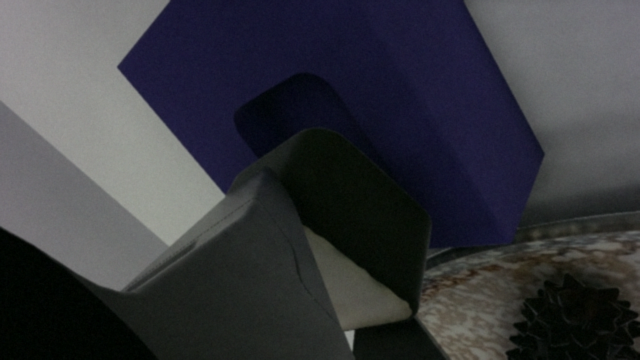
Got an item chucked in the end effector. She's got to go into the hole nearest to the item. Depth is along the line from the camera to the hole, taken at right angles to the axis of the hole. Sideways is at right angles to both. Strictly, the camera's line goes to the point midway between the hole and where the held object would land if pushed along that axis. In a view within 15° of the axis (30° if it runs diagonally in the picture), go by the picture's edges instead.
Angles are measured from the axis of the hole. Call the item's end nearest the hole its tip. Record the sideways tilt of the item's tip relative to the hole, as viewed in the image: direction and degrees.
Left, 14°
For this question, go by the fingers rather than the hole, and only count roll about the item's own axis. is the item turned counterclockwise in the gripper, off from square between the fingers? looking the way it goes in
yes
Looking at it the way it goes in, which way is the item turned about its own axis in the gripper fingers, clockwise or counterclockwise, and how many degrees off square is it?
6° counterclockwise
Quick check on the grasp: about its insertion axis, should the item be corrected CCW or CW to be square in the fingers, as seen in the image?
CW
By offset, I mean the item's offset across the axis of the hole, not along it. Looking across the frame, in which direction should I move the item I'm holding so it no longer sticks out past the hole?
To the left.
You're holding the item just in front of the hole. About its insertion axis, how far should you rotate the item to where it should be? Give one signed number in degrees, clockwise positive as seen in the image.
+5°
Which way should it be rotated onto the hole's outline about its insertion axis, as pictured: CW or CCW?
CW
